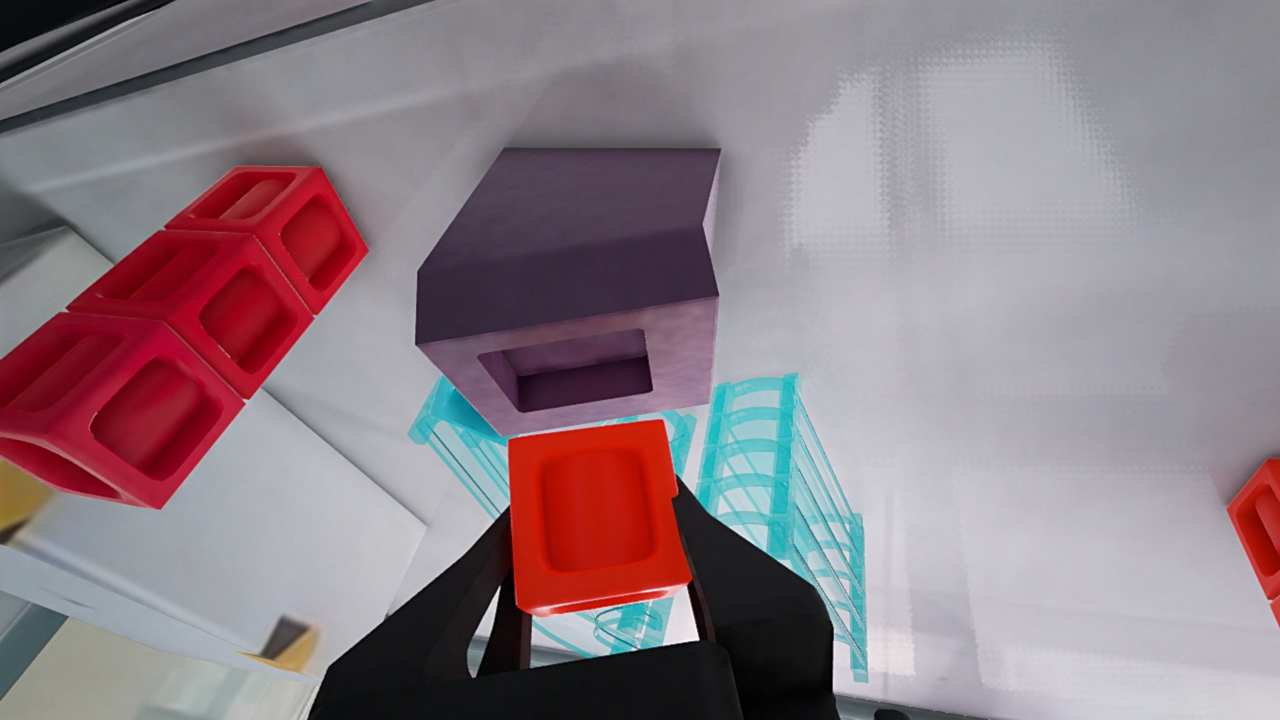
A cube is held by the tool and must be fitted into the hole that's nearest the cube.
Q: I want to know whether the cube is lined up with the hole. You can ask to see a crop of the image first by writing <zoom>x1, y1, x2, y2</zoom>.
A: <zoom>260, 290, 690, 720</zoom>
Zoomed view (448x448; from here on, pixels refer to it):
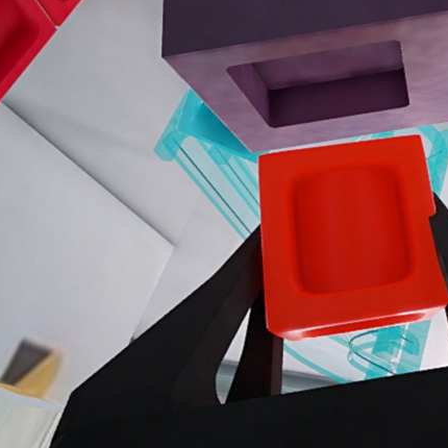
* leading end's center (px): [342, 166]
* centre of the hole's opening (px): [327, 89]
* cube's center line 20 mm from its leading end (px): [350, 234]
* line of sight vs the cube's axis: 72.3°
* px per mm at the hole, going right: 3.2
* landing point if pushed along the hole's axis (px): [334, 91]
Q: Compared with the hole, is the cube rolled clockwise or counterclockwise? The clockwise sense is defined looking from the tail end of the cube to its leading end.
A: clockwise
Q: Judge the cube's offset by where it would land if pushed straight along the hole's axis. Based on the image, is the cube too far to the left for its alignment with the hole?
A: No
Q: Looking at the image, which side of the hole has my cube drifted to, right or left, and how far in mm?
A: Right, 2 mm
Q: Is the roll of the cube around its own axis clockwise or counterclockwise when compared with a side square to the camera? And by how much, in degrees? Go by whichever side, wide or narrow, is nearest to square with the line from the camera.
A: 0.2° clockwise
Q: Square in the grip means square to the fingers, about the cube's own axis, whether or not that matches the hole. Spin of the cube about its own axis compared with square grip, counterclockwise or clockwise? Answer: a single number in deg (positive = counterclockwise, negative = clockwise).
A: -7.3
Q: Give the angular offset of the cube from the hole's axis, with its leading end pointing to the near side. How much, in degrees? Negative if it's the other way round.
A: 0.1
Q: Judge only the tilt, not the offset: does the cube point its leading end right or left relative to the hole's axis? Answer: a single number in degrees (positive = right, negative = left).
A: -0.7
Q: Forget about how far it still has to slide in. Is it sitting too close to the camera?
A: No
